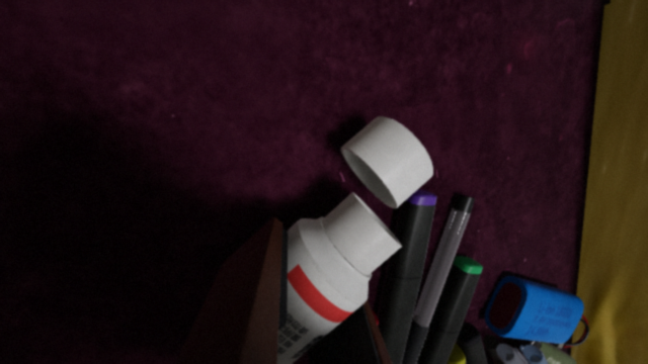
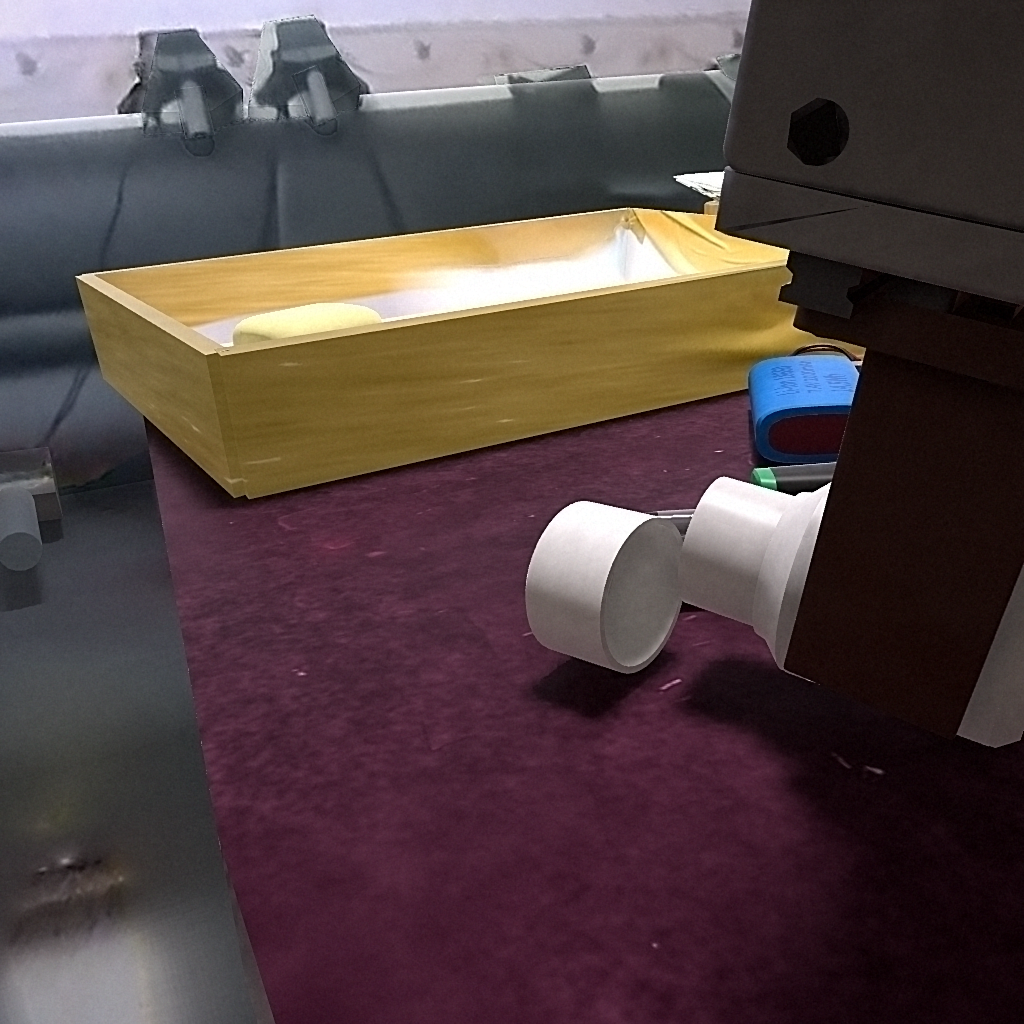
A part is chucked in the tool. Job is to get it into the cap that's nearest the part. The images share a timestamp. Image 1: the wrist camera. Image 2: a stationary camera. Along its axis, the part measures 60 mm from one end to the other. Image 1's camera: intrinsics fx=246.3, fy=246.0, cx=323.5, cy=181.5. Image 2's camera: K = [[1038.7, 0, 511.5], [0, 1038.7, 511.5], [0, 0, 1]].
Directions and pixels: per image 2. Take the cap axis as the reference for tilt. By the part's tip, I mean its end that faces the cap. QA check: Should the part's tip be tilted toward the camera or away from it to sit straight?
The tip should be tilted 9° away from the camera.
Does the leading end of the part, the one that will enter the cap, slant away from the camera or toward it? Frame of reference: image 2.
toward
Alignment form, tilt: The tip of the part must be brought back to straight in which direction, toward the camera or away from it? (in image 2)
The tip must be brought back 9° away from the camera.
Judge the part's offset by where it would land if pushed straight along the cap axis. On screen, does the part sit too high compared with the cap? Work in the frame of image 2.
Yes
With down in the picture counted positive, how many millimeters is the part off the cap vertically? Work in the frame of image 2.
-13 mm
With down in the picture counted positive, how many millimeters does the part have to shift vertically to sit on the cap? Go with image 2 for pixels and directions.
13 mm
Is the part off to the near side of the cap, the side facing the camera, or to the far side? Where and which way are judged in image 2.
far
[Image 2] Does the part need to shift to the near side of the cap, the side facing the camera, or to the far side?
near
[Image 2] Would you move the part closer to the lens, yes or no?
Yes
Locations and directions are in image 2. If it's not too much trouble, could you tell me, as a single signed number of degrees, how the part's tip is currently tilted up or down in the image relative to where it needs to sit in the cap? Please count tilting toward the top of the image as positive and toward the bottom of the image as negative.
+4°
